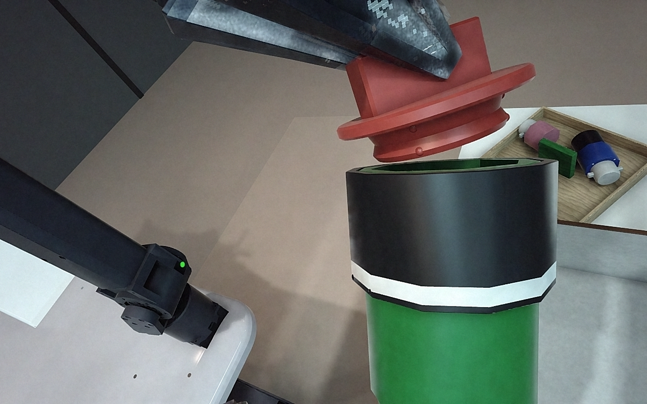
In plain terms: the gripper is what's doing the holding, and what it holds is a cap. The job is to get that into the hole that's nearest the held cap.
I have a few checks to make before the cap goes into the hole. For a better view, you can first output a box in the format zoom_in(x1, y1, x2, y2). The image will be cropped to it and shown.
zoom_in(320, 0, 590, 270)
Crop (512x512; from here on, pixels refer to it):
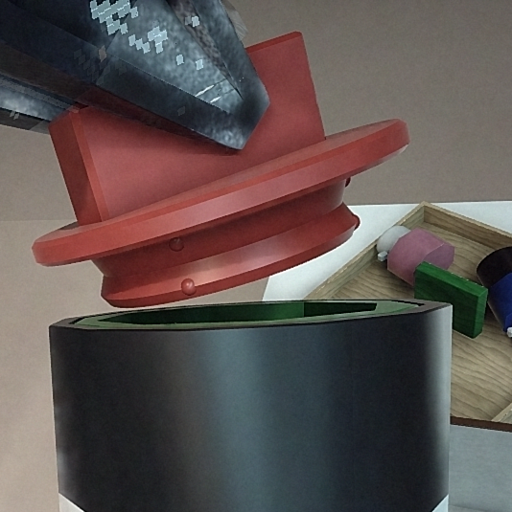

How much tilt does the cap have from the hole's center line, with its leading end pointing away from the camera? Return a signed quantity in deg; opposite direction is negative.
10

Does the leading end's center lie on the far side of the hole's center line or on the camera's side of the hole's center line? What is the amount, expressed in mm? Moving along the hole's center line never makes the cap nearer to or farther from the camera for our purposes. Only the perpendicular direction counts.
Hard to tell from this view: somewhere between 6 mm to the camera's side and 5 mm to the far side. I'd look again from closer, or from another side.
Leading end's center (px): (223, 266)
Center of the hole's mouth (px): (234, 311)
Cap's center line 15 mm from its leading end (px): (199, 177)
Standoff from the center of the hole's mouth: 8 mm
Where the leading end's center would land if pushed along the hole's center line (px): (224, 312)
